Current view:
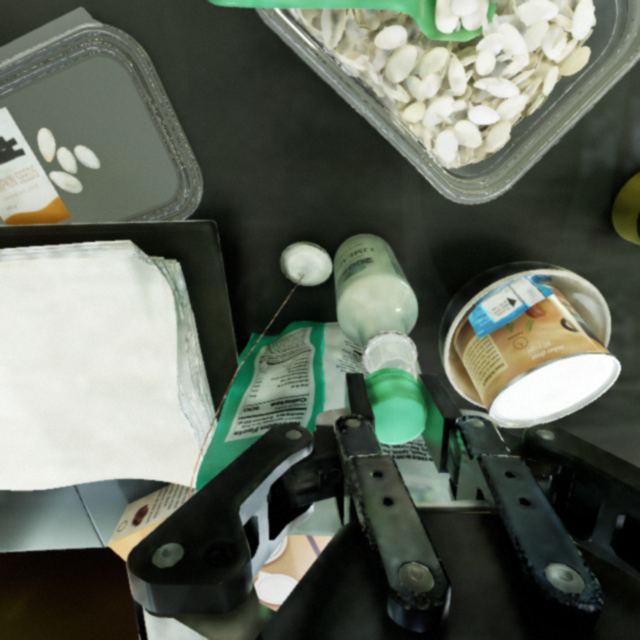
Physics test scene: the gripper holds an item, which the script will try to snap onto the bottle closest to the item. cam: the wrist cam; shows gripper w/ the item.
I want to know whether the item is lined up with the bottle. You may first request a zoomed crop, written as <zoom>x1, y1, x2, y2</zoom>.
<zoom>330, 340, 430, 440</zoom>
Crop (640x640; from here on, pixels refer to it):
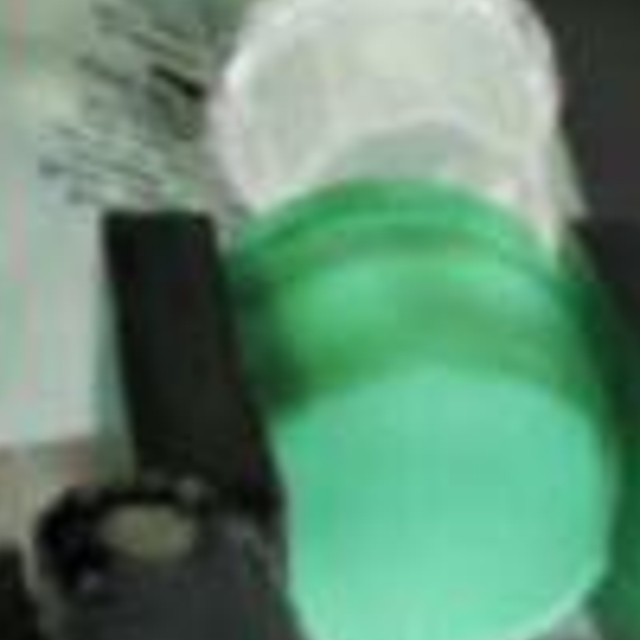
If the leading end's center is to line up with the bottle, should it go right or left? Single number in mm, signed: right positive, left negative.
+4.2
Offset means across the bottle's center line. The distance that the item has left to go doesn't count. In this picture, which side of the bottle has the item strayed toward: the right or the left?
It has strayed toward the left.
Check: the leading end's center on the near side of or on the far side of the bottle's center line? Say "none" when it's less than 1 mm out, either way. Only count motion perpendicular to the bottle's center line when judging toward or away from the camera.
Near side
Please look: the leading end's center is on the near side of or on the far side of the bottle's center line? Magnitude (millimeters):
Near side, 2.4 mm
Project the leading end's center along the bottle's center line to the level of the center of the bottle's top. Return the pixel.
(347, 216)
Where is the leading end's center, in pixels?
(375, 332)
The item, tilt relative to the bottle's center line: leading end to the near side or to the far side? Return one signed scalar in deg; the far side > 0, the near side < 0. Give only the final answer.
-1
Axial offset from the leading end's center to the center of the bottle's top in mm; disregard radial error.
13.6 mm
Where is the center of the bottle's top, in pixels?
(414, 229)
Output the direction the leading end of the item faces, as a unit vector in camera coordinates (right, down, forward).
[-0.01, -0.47, 0.88]
